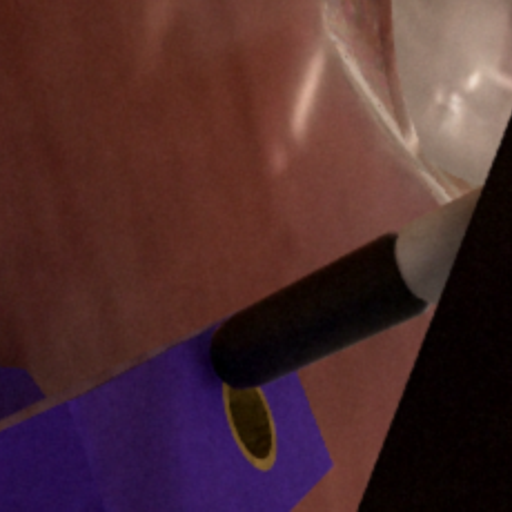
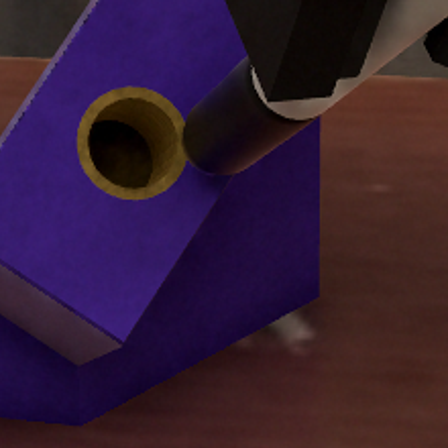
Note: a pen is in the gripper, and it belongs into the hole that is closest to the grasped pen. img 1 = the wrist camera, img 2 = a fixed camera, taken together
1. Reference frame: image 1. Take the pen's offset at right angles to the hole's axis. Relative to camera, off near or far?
Near

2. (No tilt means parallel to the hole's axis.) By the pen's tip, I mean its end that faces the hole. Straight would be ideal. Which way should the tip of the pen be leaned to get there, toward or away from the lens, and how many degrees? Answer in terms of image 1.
Toward the lens, 10°

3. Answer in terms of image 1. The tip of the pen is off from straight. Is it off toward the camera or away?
away

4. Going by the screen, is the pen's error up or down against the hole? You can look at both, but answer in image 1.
The error is up on the screen.
